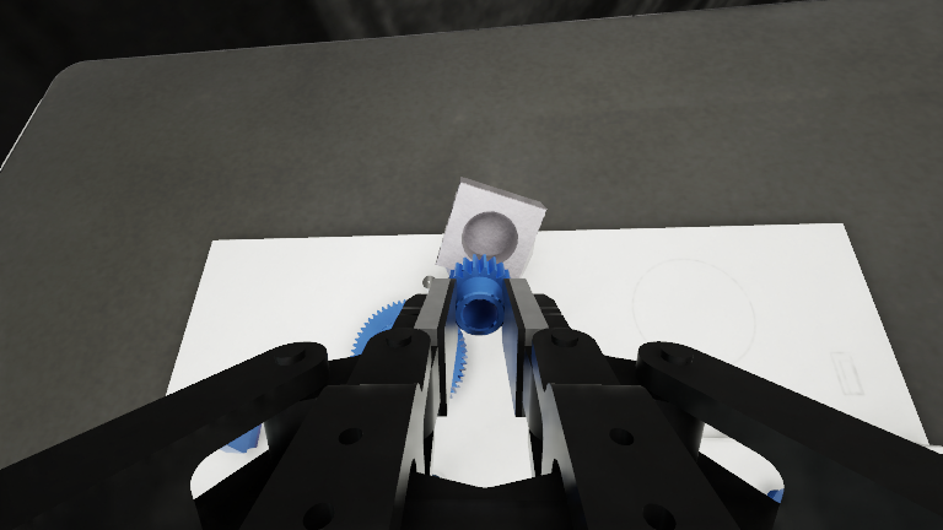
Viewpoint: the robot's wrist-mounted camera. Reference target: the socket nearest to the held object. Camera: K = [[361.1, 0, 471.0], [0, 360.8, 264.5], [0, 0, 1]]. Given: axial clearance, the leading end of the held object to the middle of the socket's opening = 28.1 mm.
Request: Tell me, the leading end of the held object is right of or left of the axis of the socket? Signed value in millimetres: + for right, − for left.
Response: -5.4
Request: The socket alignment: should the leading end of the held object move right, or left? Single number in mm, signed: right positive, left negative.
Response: +5.4
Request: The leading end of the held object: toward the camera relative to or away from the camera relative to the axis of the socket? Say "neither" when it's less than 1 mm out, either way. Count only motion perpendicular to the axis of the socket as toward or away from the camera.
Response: away
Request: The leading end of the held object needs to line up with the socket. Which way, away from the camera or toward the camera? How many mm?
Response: toward, 7.0 mm
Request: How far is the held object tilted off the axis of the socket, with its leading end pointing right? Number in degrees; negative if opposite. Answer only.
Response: +0.7
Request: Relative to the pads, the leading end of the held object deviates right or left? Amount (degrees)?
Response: left, 0.2°
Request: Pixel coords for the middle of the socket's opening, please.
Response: (489, 239)
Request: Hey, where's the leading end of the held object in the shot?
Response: (479, 283)
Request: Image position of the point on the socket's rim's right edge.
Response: (518, 236)
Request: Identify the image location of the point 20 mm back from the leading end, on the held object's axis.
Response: (480, 314)
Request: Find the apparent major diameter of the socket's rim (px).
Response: 57 px
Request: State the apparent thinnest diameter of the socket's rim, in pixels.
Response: 54 px
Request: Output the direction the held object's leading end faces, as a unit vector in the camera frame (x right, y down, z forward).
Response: [0.01, -0.42, 0.91]
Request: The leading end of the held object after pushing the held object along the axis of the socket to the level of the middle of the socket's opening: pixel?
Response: (478, 256)
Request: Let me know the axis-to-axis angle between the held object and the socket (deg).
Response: 4.1°
